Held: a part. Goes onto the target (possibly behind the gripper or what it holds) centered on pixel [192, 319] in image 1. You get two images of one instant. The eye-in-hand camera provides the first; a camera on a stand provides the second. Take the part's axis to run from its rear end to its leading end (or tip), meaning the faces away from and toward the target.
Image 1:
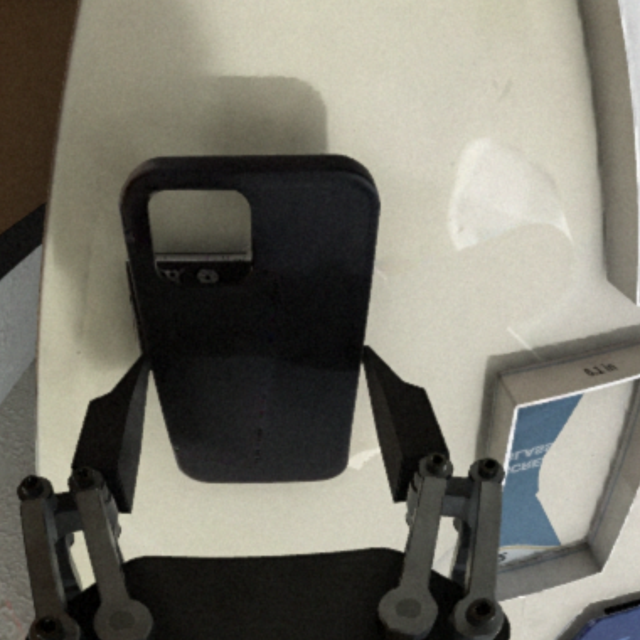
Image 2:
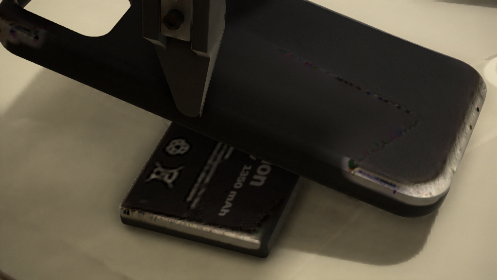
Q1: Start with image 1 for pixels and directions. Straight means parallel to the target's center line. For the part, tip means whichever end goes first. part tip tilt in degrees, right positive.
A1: -7
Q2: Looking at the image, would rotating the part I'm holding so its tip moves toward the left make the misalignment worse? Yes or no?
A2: Yes
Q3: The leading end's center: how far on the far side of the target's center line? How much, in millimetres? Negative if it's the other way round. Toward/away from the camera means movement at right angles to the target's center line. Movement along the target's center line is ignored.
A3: -6.5
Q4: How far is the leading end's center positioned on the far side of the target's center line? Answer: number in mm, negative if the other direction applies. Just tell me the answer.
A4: -6.5
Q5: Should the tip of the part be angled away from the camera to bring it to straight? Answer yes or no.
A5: yes
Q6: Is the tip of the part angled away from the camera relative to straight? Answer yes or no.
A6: no
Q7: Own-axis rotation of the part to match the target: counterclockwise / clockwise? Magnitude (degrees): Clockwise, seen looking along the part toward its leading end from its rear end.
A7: 0°
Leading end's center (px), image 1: [256, 349]
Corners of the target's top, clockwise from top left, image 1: [122, 257], [254, 257], [259, 374], [138, 371]
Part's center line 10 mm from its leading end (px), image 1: [256, 370]
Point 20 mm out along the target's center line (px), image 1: [184, 344]
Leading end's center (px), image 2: [242, 71]
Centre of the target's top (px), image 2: [218, 172]
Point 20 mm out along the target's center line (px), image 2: [213, 128]
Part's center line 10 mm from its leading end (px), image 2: [247, 49]
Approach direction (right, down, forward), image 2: [0.07, 0.74, 0.67]
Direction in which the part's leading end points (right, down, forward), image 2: [-0.19, 0.69, 0.69]
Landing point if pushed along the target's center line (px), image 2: [246, 121]
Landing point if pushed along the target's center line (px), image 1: [259, 319]
